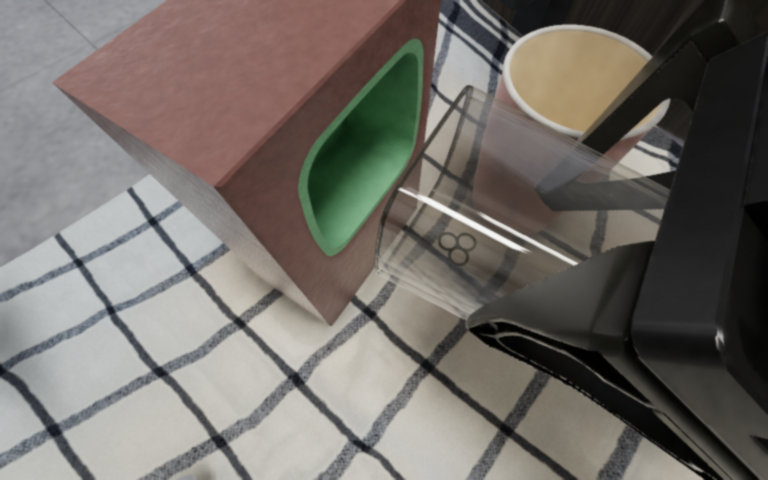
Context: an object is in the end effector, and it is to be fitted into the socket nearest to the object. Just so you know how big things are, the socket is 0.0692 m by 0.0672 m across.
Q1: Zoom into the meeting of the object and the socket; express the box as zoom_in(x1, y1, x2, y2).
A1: zoom_in(230, 0, 680, 450)
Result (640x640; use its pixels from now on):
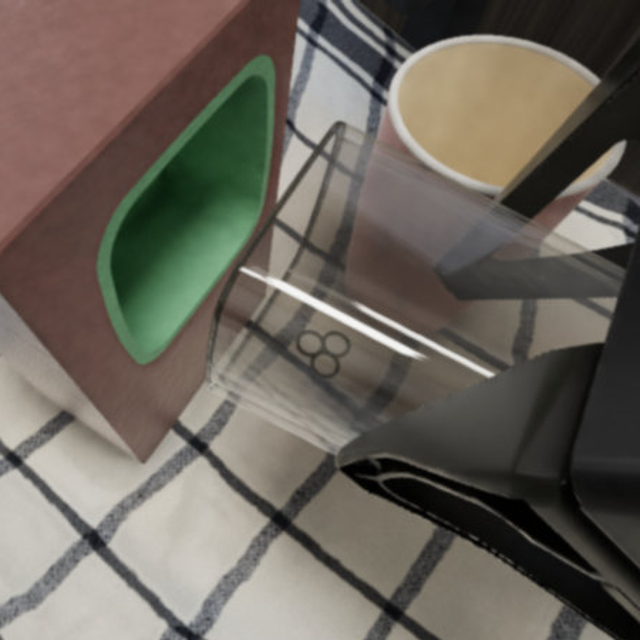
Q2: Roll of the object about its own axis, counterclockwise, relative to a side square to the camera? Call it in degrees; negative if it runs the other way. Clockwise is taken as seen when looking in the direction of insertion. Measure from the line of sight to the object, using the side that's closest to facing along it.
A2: -33
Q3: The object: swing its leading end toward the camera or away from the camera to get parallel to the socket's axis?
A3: Away
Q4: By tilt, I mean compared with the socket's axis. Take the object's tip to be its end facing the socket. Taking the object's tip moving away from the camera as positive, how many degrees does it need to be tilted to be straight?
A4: 4°
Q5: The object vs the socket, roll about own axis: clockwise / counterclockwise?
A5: Clockwise
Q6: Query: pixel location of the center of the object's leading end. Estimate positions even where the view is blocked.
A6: (269, 267)
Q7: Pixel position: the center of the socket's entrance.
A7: (201, 229)
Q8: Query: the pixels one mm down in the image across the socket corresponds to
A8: 3.6
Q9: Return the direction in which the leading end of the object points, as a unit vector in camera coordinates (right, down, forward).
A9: [-0.86, -0.48, 0.18]
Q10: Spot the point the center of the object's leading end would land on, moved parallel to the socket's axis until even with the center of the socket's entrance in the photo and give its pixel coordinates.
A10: (200, 230)
